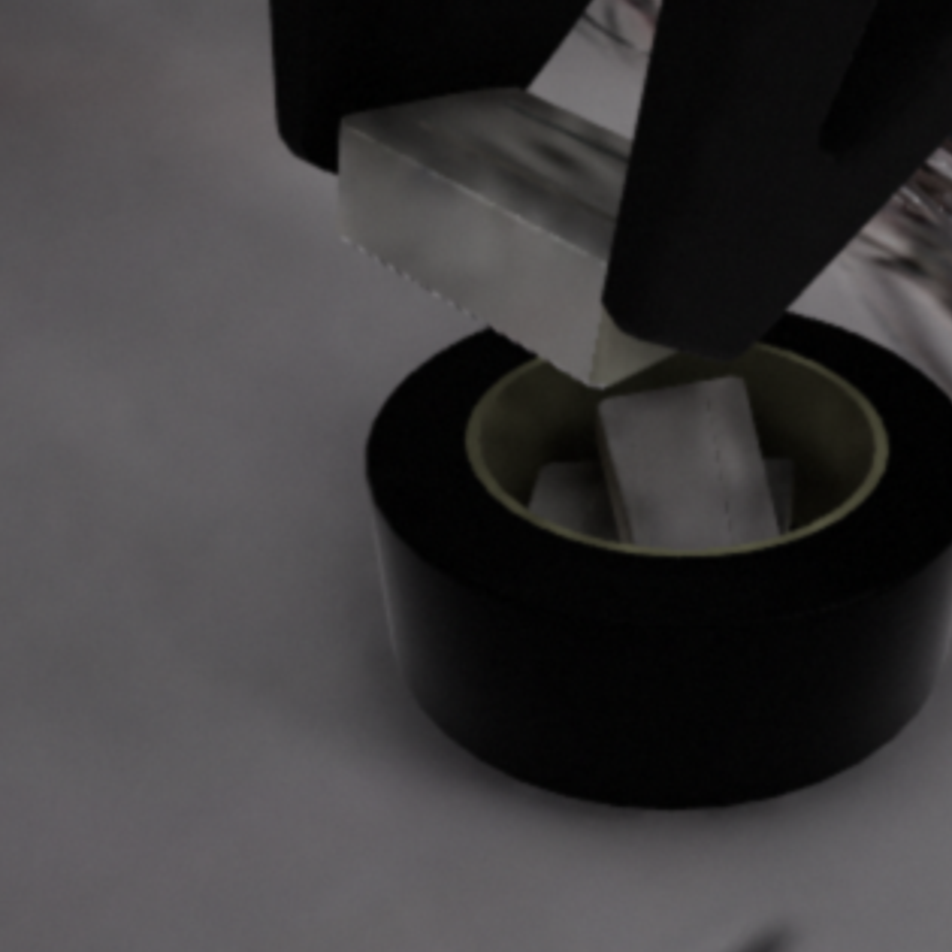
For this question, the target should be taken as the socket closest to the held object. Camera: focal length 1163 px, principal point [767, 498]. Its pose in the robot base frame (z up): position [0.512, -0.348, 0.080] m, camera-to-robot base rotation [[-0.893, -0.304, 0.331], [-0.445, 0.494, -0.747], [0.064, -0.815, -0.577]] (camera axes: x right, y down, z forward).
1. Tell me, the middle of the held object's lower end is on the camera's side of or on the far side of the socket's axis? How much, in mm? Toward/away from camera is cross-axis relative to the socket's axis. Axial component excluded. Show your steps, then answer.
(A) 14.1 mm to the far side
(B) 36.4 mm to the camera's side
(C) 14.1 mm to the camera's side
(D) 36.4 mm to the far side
Leading end at [540, 273], socket at [680, 427]
Gap along the axis ≈ 22.0 mm
Pushed straight in, it lands at [552, 517]
Its miss has a component of 88.6 px towards the camera
Scale that way ≈ 6.27 px/mm
Offset = 88.6 / 6.27 = 14.1 mm
Final answer: C
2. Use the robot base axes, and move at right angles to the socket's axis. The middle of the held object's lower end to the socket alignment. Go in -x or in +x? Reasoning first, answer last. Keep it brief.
Move right ≈ 11.3 mm, along [-0.84, -0.54, 0.00]
Move away from the camera ≈ 14.1 mm, along [0.54, -0.84, 0.00]
x: 11.3 × -0.84 + 14.1 × 0.54 = -1.9 mm
Final answer: -x
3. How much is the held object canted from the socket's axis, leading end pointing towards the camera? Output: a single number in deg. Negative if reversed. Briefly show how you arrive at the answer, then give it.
If it were straight, the held object would be seen about 65° from end-on
It's seen about 67° from end-on
Its top leans 67 - 65 = 2° away from the camera, so its leading end points towards the camera
Final answer: 2
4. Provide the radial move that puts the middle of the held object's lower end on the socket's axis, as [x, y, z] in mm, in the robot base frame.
[-1.9, -18.0, 0.0]
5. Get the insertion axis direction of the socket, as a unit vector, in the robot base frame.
[0.00, 0.00, -1.00]
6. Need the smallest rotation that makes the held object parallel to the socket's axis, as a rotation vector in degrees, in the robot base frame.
[-7, 8, 0]
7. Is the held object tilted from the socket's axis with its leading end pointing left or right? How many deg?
10° left
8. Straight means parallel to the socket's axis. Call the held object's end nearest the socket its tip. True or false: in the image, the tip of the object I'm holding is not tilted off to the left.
False
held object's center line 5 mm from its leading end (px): [549, 208]
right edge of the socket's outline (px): [873, 426]
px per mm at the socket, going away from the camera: 5.6
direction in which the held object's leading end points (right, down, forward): [-0.24, 0.82, 0.52]
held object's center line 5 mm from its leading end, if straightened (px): [536, 207]
